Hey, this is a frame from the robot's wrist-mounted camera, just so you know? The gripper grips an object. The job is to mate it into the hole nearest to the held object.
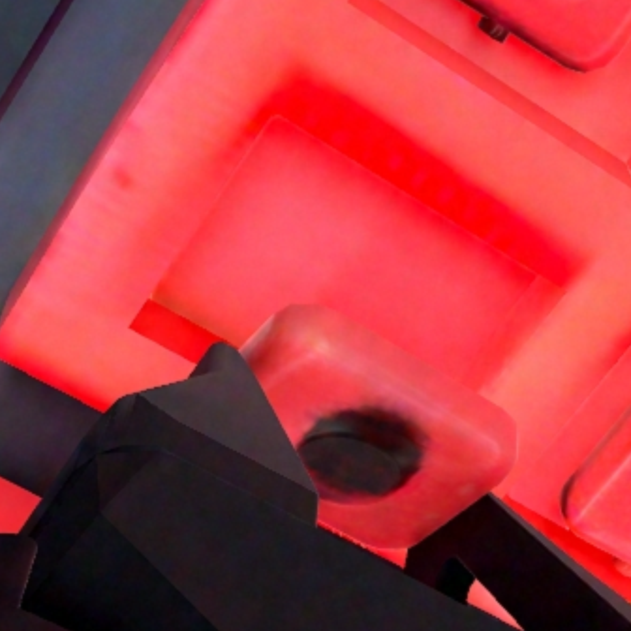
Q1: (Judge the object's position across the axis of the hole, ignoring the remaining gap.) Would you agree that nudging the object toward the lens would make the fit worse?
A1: Yes
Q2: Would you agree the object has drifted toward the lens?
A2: Yes
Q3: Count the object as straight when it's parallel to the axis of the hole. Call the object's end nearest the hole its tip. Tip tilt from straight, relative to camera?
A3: 16.6° toward the camera.
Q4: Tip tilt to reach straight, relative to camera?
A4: 16.6° away from the camera.
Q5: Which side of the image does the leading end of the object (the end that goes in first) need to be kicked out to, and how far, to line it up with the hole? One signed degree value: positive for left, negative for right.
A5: 13.0°
